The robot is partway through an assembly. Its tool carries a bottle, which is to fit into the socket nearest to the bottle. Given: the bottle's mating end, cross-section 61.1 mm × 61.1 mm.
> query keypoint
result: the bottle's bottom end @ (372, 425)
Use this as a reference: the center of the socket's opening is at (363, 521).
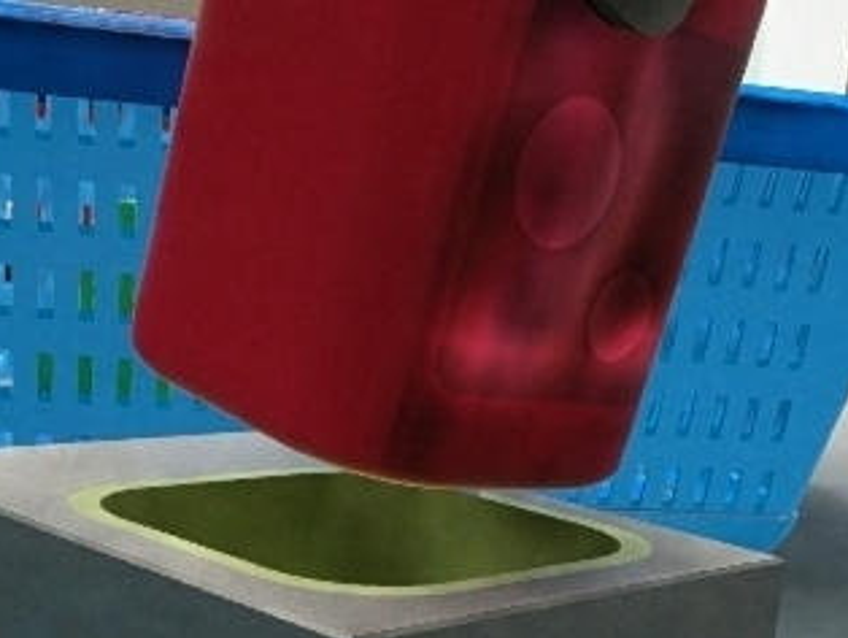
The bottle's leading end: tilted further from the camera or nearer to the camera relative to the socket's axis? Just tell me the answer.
Further
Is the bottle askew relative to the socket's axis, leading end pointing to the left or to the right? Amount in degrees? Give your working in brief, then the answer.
Leading end at (372, 425)
50 mm back along its center line: (464, 78)
If it were straight, that would be at (400, 66)
The difference has a component of 64.1 px to the right
At about 7.27 px/mm, that's 64.1 / 7.27 = 8.8 mm
Its top leans asin(8.8 / 50) = 10° that way, so its leading end points to the left
Answer: 10° left
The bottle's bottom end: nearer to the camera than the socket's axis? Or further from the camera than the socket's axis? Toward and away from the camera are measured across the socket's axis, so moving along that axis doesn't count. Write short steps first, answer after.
Leading end at (372, 425), socket at (363, 521)
Gap along the axis ≈ 13.3 mm
Pushed straight in, it lands at (365, 514)
Its miss has a component of 7.1 px further from the camera
Scale that way ≈ 1.41 px/mm
Offset = 7.1 / 1.41 = 5.0 mm
Answer: Further
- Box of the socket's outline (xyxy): [54, 467, 665, 598]
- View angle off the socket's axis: 78°
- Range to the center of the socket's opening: 25.0 cm
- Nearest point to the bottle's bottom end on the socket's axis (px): (370, 430)
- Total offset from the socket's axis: 5.0 mm
